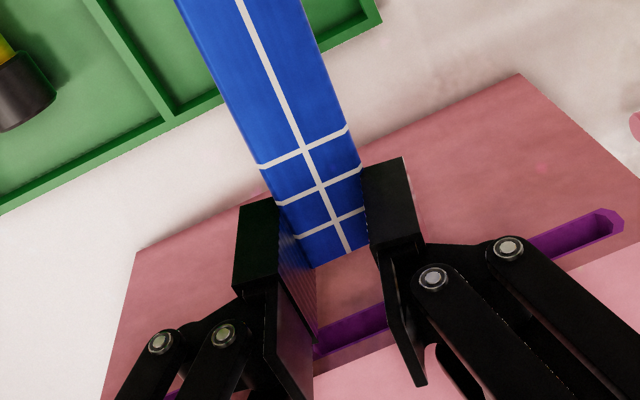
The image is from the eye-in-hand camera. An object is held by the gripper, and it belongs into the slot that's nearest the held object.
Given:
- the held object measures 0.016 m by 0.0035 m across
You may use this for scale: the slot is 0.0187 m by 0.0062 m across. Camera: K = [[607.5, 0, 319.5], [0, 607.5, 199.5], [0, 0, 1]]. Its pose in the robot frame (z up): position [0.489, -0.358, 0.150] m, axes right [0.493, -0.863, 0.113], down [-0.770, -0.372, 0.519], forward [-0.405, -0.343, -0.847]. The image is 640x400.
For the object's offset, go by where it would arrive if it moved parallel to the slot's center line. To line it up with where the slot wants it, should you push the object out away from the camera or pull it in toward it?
Pull in
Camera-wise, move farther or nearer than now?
Nearer
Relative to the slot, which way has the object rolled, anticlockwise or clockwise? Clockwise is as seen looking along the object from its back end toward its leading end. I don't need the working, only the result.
Anticlockwise
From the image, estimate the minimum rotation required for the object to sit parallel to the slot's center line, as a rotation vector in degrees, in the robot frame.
[-4, 3, 5]
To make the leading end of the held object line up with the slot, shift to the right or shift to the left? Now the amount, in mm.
Left, 5.4 mm
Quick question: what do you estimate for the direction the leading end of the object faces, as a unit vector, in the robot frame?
[-0.64, -0.76, -0.08]
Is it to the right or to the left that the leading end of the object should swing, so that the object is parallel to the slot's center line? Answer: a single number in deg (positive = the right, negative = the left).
4.2
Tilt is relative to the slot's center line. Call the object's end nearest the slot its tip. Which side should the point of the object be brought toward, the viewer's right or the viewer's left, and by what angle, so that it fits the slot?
The viewer's right, 4.2°
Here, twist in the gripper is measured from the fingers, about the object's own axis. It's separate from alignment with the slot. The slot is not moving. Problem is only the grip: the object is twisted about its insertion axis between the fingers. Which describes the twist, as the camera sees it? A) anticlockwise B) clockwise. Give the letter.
A
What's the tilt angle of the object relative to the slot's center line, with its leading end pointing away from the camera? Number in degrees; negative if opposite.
5.2
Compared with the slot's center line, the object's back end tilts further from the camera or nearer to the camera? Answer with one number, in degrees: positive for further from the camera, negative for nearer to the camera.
-5.2
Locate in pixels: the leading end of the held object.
(348, 250)
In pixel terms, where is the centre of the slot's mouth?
(358, 326)
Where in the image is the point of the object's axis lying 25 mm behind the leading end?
(301, 144)
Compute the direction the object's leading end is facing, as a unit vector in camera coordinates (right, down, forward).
[0.33, 0.74, 0.59]
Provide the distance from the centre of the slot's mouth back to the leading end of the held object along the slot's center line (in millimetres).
10.0 mm
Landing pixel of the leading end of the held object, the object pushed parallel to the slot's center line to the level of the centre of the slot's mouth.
(368, 286)
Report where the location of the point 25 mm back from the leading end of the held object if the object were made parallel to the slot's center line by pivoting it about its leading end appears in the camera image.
(287, 143)
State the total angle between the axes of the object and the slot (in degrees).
6.7°
